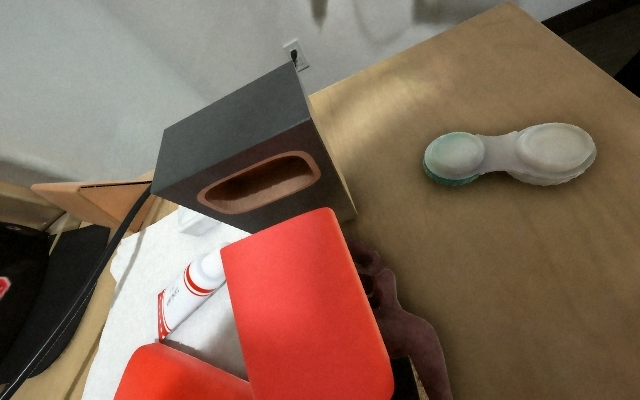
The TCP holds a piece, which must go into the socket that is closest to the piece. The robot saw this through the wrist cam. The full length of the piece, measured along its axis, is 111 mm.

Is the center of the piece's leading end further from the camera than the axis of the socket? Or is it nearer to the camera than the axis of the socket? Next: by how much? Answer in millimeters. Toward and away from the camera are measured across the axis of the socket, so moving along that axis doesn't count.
1.0 mm nearer
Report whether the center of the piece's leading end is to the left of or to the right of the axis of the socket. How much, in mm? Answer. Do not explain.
4.3 mm right
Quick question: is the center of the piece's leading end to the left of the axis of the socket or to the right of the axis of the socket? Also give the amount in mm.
4.3 mm right
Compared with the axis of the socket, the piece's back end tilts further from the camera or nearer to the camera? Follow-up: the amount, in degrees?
13° further
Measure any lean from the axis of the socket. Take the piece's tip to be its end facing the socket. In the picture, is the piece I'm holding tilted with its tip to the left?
Yes
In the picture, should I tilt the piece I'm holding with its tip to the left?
No
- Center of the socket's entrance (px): (261, 187)
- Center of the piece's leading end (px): (278, 230)
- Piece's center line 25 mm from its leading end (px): (300, 303)
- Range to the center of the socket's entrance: 8.2 cm
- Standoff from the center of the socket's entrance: 19.9 mm
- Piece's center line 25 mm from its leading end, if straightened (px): (289, 308)
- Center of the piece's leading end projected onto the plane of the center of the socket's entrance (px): (271, 184)
